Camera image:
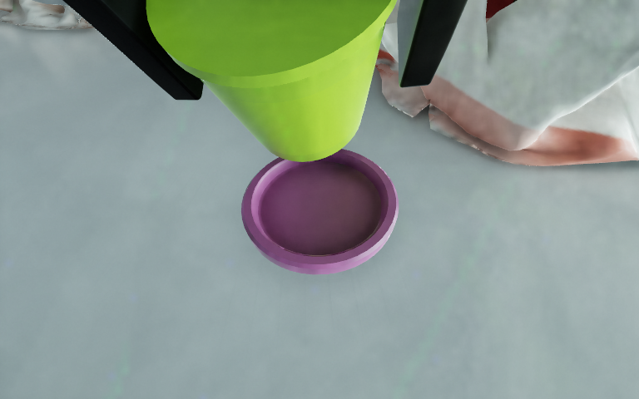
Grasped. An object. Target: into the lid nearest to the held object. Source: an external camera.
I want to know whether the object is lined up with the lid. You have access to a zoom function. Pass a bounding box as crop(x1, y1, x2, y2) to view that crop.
crop(70, 0, 460, 390)
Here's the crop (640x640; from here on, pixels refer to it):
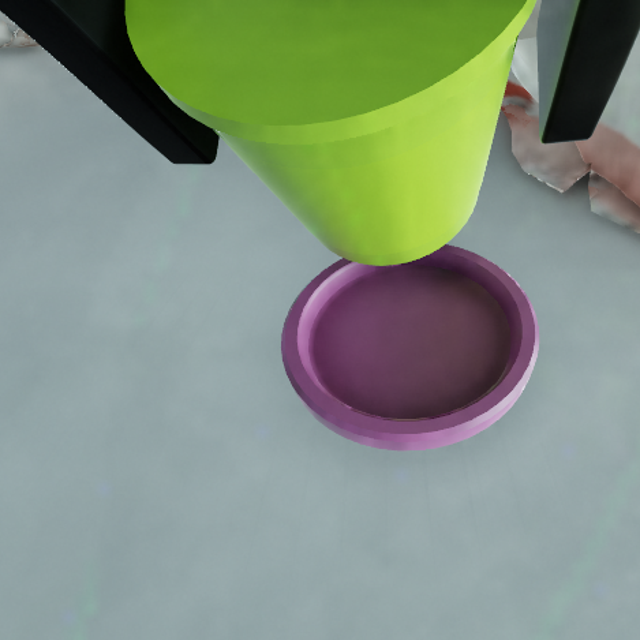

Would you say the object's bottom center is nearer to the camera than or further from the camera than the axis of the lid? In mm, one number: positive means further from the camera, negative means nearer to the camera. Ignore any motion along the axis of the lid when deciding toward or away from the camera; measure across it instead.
27

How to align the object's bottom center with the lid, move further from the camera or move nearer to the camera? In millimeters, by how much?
27 mm nearer

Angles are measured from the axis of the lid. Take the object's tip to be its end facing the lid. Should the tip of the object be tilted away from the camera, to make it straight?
No

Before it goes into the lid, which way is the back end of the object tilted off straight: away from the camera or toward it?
The back end is tilted 20° toward the camera.

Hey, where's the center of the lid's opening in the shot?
(408, 322)

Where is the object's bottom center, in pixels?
(389, 190)

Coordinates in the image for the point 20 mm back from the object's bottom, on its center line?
(367, 124)

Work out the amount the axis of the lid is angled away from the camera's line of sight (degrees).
36

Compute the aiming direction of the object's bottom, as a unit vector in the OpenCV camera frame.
[0.14, 0.24, 0.96]

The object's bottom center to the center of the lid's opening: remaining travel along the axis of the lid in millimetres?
11 mm

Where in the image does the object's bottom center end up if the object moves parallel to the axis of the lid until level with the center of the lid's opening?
(393, 230)

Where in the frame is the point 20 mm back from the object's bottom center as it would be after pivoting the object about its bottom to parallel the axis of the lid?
(379, 94)
